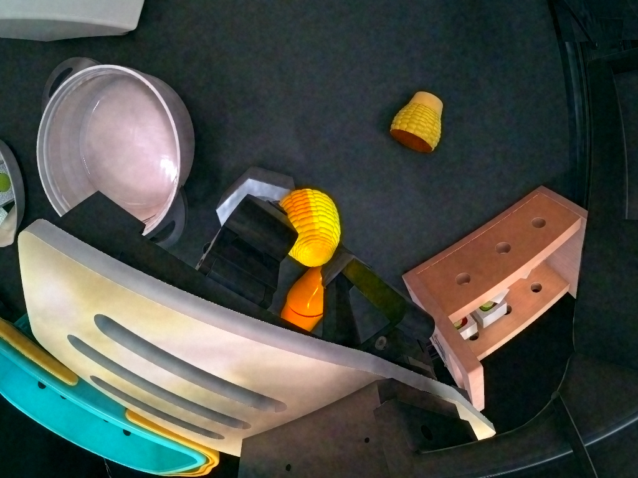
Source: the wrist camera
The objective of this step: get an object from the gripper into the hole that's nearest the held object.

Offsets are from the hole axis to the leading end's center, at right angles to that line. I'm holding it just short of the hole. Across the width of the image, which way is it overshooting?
To the right.
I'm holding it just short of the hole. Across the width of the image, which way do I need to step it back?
To the left.
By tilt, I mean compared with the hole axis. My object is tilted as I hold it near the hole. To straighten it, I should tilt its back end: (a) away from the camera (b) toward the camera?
b
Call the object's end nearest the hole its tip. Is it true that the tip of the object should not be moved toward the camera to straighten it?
Yes
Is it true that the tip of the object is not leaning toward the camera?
No
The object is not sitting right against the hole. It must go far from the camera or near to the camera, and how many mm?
Far from the camera, by 12.7 mm.
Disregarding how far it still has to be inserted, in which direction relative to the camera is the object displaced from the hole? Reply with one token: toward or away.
toward
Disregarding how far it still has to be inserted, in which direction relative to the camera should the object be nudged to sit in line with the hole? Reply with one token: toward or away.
away
